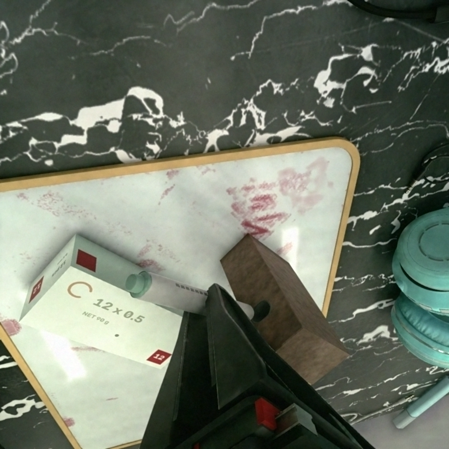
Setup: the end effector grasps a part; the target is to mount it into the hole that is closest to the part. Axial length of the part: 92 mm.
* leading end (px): [246, 315]
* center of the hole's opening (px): [260, 311]
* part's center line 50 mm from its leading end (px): [193, 300]
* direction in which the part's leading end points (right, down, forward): [0.59, 0.35, 0.73]
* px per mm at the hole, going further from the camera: 1.2
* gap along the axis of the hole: 2 mm
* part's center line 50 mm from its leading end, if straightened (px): [187, 284]
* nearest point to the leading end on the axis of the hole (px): [258, 310]
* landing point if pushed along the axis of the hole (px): [248, 316]
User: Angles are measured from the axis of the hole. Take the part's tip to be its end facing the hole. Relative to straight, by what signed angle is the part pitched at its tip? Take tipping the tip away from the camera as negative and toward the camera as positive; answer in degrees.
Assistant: -12°
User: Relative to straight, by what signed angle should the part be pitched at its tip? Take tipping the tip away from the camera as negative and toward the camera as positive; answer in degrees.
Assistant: +12°
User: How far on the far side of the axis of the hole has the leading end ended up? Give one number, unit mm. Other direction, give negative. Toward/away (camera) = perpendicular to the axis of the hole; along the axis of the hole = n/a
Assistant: 7
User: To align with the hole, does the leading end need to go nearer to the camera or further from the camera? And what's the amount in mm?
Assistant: nearer, 7 mm
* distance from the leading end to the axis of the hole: 10 mm
